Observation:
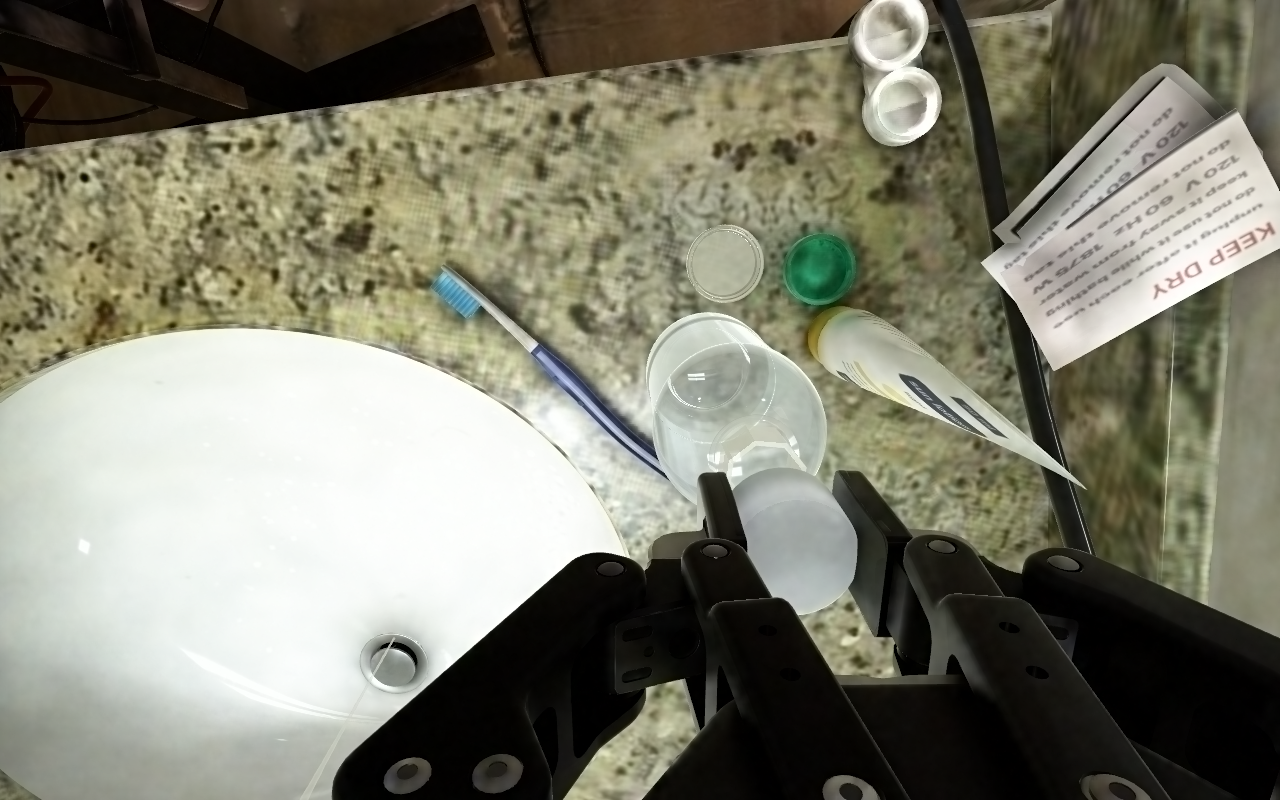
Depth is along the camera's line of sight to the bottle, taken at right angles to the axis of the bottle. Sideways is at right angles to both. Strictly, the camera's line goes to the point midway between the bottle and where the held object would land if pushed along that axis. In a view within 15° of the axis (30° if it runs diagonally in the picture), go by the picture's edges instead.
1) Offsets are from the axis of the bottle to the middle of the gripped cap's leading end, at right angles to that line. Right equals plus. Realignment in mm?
2 mm
